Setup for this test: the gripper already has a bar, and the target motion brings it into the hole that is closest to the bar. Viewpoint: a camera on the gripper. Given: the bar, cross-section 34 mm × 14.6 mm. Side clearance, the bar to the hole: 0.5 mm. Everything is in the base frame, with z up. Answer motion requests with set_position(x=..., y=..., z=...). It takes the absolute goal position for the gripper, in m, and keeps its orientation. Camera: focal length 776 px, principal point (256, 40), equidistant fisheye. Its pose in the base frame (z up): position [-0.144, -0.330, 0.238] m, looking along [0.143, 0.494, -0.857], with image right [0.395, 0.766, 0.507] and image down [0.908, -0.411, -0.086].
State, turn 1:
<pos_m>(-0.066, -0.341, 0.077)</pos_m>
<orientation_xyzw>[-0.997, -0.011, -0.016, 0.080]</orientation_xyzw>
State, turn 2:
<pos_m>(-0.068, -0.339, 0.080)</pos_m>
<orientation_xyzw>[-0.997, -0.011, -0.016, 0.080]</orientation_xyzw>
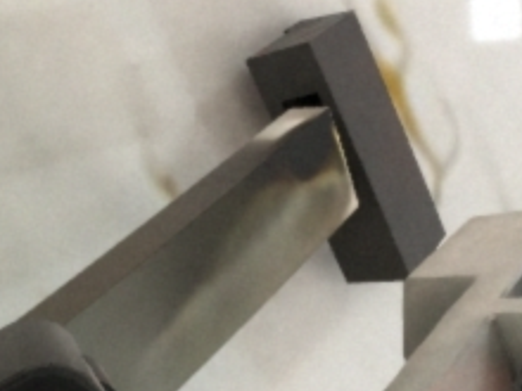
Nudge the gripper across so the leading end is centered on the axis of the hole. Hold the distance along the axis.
set_position(x=-0.067, y=-0.343, z=0.069)

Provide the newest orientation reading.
[-0.997, -0.011, -0.016, 0.080]

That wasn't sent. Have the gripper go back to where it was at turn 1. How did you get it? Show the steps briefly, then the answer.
Now at (-0.068, -0.339, 0.080)
Move by (0.002, -0.002, -0.003)
x: -0.068 + 0.002 = -0.066
y: -0.339 - 0.002 = -0.341
z: 0.080 - 0.003 = 0.077
So: set_position(x=-0.066, y=-0.341, z=0.077)
